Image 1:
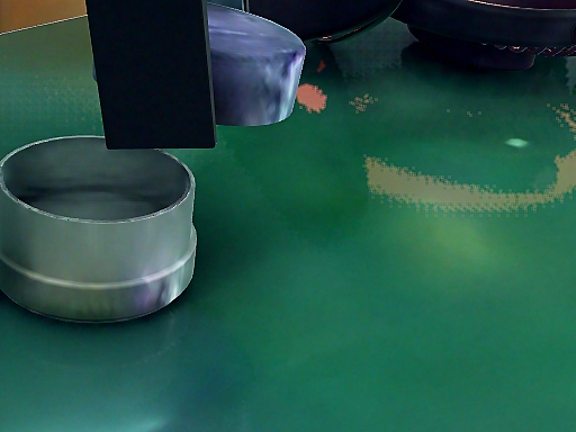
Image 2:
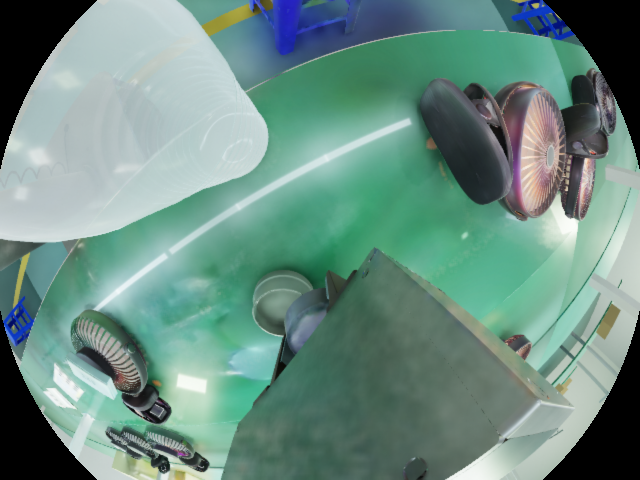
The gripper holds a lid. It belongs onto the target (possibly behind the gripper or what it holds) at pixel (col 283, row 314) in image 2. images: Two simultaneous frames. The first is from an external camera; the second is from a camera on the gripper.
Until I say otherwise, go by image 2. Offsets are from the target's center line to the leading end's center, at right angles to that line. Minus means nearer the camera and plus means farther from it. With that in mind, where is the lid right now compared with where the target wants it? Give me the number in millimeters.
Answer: -9 mm

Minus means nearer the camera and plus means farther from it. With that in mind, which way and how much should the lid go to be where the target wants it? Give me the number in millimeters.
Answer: +9 mm

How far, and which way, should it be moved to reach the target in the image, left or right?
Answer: 33 mm left

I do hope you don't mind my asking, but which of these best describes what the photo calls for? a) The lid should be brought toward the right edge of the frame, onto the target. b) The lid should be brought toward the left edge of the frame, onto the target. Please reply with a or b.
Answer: b

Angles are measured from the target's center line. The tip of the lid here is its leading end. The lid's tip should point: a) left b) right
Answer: b

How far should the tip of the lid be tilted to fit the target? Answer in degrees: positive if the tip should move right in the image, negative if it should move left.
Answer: +6°
